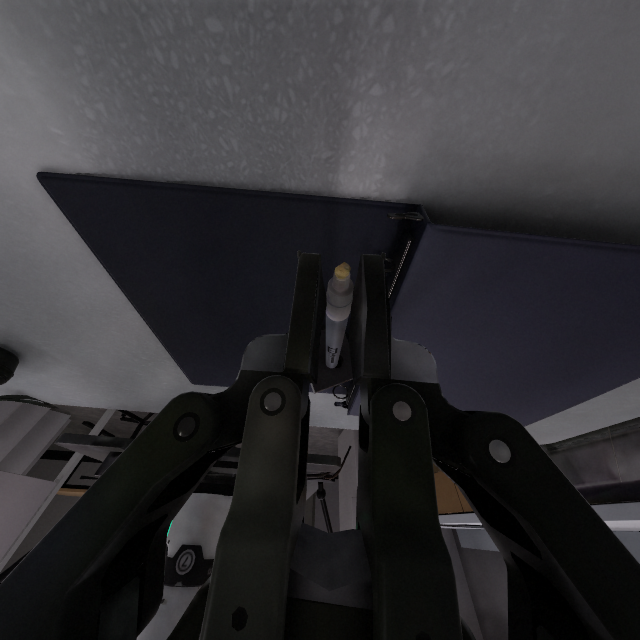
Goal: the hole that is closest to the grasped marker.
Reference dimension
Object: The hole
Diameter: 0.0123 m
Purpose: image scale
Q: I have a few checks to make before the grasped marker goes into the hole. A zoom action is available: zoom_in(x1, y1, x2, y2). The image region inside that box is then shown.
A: zoom_in(290, 330, 390, 430)
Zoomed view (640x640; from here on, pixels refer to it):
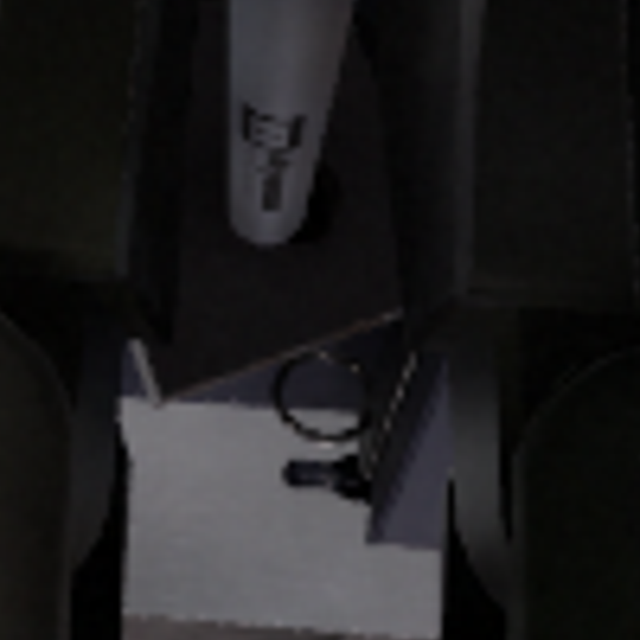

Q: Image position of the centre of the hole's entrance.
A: [298, 196]

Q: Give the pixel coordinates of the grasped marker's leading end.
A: [266, 208]

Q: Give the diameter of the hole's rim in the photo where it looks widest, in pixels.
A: 92

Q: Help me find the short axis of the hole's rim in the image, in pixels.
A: 88

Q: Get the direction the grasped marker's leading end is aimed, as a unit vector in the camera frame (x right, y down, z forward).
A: [0.02, 0.41, 0.91]

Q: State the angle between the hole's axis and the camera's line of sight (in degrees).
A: 14

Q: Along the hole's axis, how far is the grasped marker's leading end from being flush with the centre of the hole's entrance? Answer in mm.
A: Hard to tell from nearly end-on: about 0 to 5 mm. A side view would settle it.

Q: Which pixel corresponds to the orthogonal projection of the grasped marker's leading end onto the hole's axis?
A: [299, 194]

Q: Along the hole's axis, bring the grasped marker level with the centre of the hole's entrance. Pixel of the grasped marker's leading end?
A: [265, 209]

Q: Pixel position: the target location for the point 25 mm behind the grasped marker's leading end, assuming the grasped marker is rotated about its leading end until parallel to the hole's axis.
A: [290, 168]

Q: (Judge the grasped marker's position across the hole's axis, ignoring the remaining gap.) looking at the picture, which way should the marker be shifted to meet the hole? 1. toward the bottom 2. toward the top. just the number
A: 2

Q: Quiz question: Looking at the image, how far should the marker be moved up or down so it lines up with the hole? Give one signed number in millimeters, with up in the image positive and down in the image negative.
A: +1.8 mm

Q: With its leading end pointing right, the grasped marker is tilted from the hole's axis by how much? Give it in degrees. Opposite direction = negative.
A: 5

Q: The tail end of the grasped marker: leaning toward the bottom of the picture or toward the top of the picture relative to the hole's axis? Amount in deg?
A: 2 deg up

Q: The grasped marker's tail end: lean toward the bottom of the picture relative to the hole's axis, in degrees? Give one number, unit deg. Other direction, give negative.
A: -2
